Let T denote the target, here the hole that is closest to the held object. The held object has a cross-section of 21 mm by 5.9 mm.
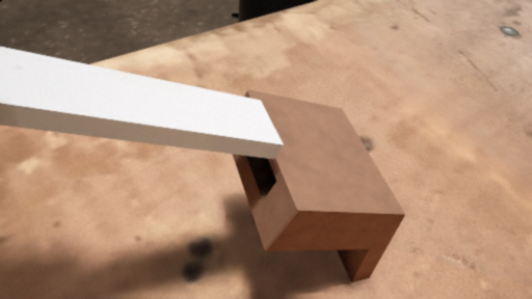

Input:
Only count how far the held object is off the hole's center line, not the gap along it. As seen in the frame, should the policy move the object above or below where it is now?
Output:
Below

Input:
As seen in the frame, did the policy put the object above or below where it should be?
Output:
Above

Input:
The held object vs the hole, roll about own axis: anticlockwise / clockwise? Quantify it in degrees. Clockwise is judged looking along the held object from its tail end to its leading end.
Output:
3 deg anticlockwise

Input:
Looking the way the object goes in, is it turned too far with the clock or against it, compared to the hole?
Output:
Against it

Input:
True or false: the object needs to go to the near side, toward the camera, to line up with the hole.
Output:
False

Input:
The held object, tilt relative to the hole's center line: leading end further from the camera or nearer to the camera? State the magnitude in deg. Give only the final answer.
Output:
1 deg further
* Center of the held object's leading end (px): [267, 128]
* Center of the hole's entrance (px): [258, 161]
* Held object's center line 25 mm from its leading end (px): [192, 115]
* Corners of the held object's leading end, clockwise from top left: [260, 100], [283, 144], [274, 159], [252, 114]
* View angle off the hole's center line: 59 deg
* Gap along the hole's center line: 4 mm
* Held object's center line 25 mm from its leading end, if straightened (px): [191, 117]
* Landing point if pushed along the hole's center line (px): [279, 130]
